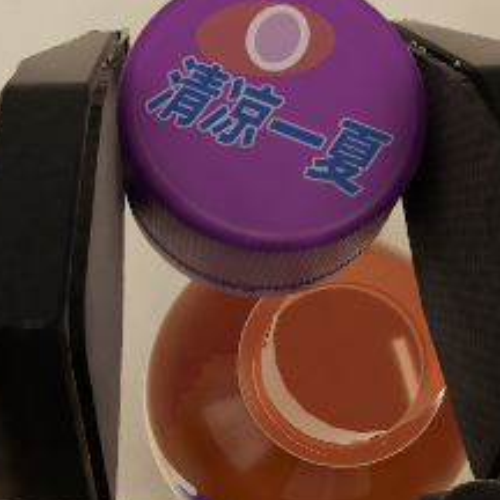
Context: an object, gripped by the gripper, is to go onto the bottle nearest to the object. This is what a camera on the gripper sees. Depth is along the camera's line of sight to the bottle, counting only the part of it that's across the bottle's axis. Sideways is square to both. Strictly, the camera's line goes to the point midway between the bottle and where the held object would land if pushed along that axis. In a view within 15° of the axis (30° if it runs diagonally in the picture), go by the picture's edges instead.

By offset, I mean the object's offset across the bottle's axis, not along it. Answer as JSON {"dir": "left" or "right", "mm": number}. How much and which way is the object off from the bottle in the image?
{"dir": "left", "mm": 21}
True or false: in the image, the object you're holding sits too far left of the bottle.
True
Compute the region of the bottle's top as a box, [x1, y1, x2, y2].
[273, 253, 455, 433]
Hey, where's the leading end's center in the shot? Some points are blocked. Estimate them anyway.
(258, 166)
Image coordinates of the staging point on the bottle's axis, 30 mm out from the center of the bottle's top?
(420, 285)
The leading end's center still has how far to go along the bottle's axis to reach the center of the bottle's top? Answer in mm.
Hard to tell when looking along the axis: roughly 14 to 27 mm. A look from the side would help.
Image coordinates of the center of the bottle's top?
(365, 341)
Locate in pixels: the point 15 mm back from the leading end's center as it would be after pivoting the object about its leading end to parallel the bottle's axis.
(270, 107)
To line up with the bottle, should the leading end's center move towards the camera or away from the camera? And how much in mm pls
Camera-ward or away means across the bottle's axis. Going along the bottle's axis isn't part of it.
towards, 6 mm
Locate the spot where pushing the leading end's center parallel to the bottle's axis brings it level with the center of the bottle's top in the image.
(245, 234)
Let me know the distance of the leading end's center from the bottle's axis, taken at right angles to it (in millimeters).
21 mm
